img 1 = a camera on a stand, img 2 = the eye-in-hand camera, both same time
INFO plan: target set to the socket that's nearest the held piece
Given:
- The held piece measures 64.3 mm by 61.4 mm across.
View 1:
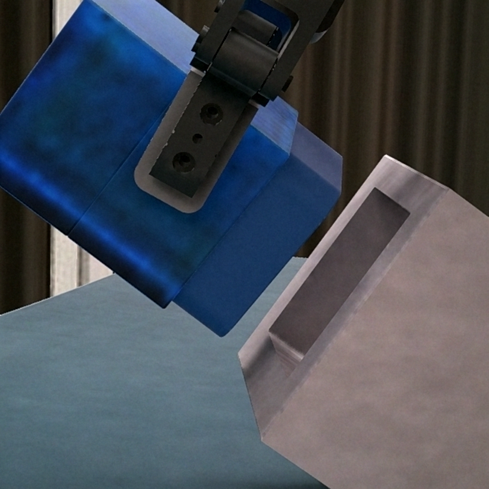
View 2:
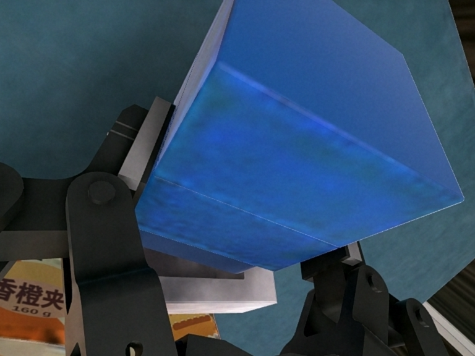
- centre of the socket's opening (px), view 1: (333, 276)
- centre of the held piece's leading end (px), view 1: (284, 245)
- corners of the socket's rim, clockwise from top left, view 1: (374, 186), (411, 212), (287, 379), (267, 330)
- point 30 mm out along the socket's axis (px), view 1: (258, 222)
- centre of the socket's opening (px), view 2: (189, 219)
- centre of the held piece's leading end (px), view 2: (202, 203)
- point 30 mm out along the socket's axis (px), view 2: (209, 195)
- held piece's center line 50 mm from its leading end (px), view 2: (254, 150)
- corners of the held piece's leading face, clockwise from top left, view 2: (161, 136), (257, 178), (247, 278), (119, 240)
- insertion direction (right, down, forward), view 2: [-0.46, 0.49, 0.74]
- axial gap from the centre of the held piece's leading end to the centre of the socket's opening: 19 mm
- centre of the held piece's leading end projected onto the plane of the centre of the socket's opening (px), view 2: (189, 217)
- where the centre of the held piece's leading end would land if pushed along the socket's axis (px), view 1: (331, 278)
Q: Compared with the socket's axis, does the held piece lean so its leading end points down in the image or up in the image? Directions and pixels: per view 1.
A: down
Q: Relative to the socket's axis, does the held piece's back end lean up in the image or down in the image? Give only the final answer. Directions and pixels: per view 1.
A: up
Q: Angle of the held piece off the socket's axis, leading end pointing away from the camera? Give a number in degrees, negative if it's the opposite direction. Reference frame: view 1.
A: -1
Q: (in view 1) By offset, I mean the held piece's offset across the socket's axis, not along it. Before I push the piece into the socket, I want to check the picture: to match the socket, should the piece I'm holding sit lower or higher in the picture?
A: higher
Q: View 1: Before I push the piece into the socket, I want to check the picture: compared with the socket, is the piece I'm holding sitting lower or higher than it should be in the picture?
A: lower
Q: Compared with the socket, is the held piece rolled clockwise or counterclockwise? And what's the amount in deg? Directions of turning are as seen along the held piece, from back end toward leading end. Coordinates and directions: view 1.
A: clockwise, 11°
